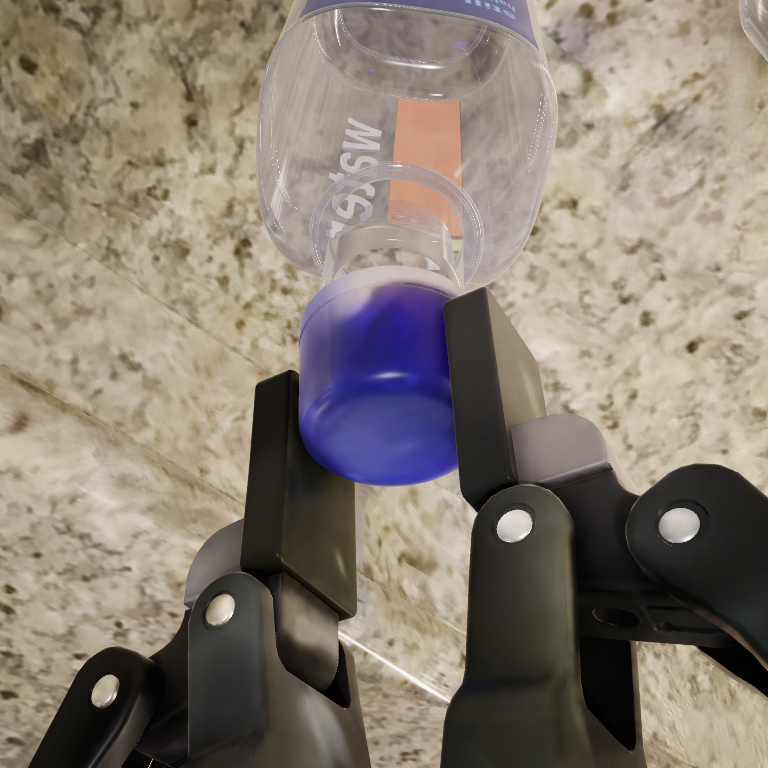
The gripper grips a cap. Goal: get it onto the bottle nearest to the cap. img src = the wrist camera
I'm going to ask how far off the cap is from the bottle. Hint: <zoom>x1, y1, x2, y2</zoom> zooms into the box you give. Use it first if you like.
<zoom>270, 140, 600, 470</zoom>
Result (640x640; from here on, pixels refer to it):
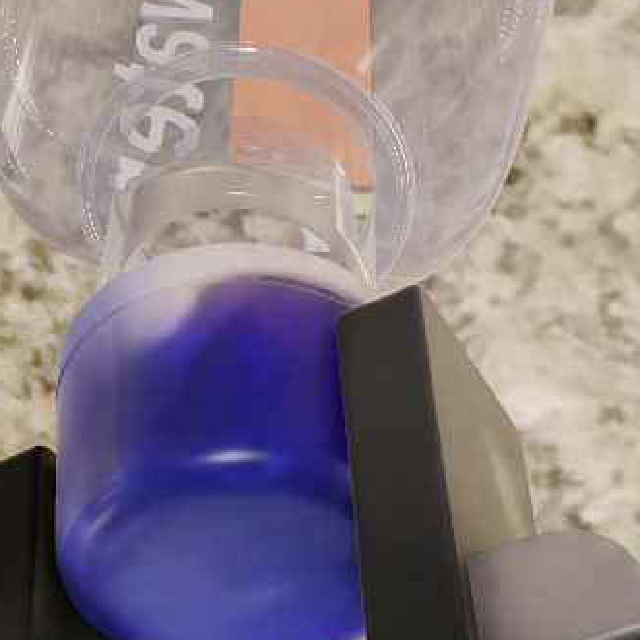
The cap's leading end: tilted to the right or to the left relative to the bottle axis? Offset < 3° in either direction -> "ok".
Left
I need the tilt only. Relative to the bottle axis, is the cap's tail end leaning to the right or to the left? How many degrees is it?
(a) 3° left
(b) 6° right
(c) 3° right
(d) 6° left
b
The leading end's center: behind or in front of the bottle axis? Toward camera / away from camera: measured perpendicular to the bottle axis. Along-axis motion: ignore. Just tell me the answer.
Behind
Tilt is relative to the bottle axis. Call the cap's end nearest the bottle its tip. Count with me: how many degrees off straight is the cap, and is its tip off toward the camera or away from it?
9 degrees, toward the camera.
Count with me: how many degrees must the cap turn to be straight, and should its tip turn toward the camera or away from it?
9 degrees, away from the camera.
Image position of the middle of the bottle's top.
(235, 312)
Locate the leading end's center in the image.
(231, 371)
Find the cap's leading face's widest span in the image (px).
349
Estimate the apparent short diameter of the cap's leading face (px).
241
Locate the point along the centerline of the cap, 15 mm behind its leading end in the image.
(239, 502)
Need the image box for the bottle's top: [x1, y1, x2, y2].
[97, 191, 375, 421]
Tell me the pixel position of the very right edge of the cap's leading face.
(404, 372)
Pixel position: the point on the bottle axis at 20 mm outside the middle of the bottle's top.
(224, 457)
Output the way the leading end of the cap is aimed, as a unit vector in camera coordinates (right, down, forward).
[-0.04, -0.76, 0.65]
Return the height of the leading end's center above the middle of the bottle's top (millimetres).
4.8
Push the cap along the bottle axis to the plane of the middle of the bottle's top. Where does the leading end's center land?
(234, 339)
